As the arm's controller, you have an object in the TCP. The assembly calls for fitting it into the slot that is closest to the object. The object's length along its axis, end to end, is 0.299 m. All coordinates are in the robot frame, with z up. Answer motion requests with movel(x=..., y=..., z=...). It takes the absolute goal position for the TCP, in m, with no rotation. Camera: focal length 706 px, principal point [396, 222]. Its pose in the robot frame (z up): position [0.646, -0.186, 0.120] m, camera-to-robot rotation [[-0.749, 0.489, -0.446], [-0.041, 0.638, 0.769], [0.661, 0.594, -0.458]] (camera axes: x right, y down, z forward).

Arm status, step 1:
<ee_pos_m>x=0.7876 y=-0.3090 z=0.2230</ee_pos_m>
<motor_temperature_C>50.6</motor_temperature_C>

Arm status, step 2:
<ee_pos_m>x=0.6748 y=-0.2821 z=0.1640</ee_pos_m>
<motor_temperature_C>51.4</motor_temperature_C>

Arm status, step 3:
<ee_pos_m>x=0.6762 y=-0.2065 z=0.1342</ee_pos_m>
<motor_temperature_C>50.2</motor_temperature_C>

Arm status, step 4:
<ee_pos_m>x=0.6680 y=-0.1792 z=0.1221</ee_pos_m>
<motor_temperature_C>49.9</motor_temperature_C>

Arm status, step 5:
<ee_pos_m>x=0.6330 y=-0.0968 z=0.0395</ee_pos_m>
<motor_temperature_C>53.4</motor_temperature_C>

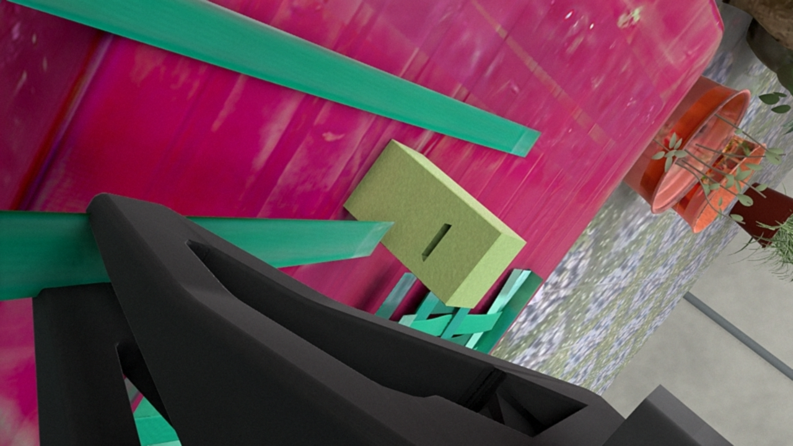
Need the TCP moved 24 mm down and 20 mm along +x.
movel(x=0.6530, y=-0.0968, z=0.0155)
